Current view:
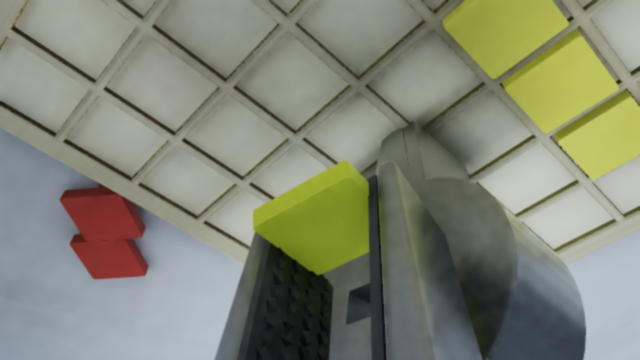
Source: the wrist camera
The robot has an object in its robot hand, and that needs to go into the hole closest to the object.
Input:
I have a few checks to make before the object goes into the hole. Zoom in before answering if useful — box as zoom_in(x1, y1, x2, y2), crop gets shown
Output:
zoom_in(190, 10, 540, 360)
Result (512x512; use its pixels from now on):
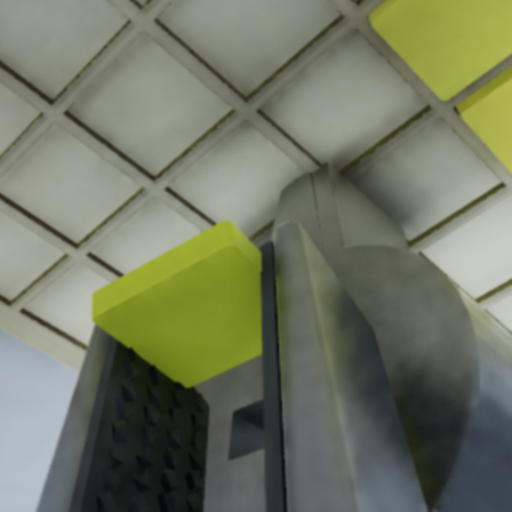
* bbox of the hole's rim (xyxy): [227, 359, 363, 461]
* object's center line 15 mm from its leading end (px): (195, 303)
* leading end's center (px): (247, 348)
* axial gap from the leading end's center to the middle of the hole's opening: 0.017 m

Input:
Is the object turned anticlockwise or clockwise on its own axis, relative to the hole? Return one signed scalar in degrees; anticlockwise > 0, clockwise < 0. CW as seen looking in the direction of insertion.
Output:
11

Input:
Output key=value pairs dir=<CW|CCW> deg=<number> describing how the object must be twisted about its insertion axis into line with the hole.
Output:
dir=CW deg=11

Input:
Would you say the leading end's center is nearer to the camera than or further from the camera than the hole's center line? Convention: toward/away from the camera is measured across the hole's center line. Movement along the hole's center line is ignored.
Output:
nearer

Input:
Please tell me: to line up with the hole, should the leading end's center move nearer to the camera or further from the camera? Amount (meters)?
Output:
0.003 m further
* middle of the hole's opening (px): (291, 412)
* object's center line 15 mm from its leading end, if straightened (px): (180, 303)
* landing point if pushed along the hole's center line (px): (314, 394)

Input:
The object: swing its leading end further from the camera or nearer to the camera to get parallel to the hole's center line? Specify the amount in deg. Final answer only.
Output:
13° nearer

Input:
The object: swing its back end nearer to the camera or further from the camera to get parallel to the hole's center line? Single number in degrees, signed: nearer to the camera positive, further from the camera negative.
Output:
-13
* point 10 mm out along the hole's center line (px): (253, 387)
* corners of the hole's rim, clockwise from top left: (232, 411), (361, 359), (363, 414), (227, 461)
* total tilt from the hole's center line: 14°
